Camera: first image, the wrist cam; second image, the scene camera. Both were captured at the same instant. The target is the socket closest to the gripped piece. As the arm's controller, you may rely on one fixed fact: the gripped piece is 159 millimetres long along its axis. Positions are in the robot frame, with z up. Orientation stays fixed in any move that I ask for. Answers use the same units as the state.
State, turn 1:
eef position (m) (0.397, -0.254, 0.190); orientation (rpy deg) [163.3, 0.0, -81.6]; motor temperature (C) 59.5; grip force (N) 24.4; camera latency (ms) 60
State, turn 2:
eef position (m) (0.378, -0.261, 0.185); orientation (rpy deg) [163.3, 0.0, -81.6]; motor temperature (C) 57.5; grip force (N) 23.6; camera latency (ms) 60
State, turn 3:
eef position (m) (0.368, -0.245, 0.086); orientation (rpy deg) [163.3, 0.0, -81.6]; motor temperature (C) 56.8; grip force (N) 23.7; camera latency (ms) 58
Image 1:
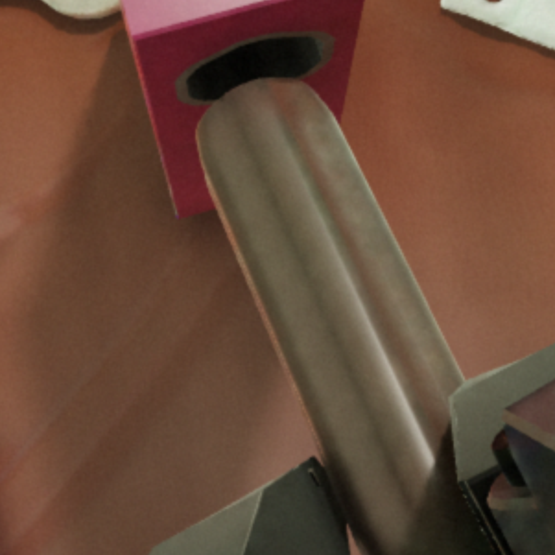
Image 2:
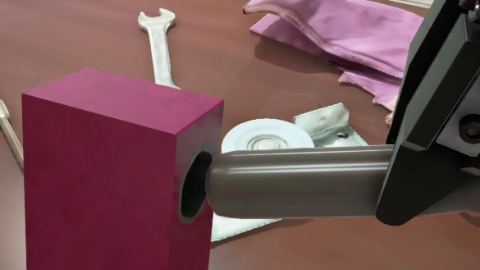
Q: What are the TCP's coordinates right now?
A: (0.368, -0.245, 0.086)
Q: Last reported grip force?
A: 23.7 N
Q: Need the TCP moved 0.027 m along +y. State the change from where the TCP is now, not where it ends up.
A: (0.000, 0.027, 0.000)
